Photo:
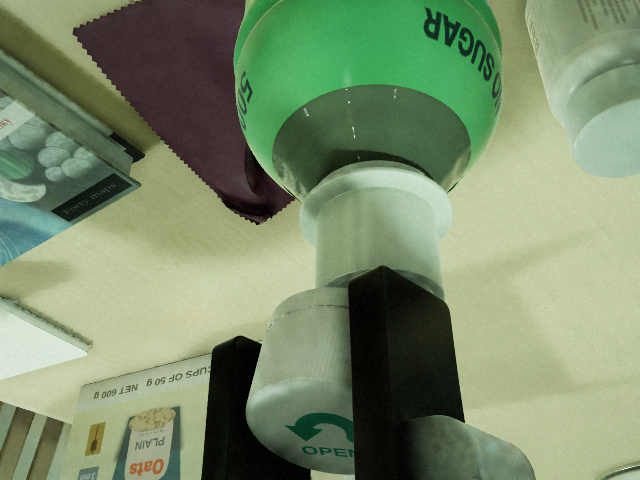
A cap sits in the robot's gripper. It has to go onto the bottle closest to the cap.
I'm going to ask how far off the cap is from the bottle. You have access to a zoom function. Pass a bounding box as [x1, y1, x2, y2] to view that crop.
[210, 160, 530, 480]
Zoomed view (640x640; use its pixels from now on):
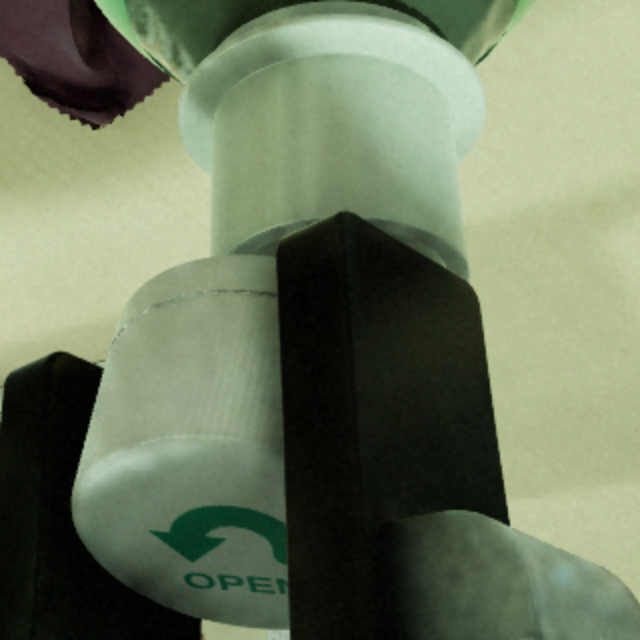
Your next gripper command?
Tilt the cap's rear end 9° to the right and 12° away from the viewer, pivoting on its leading end. Shift the cap 7.1 mm to the right and 5.1 mm toward the viewer. Then push it straight on.
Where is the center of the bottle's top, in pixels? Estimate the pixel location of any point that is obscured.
[339, 288]
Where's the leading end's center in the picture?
[269, 361]
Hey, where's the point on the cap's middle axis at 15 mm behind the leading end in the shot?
[243, 490]
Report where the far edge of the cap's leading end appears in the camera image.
[269, 453]
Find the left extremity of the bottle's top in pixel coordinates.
[209, 291]
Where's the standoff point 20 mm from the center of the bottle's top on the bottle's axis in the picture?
[349, 484]
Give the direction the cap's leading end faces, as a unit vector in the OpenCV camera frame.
[0.18, -0.67, 0.72]
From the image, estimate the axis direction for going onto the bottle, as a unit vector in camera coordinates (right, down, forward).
[0.01, -0.81, 0.58]
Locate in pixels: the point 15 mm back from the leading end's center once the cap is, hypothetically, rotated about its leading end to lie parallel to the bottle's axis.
[271, 508]
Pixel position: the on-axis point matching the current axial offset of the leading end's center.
[341, 335]
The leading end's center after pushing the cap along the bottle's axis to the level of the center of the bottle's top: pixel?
[268, 315]
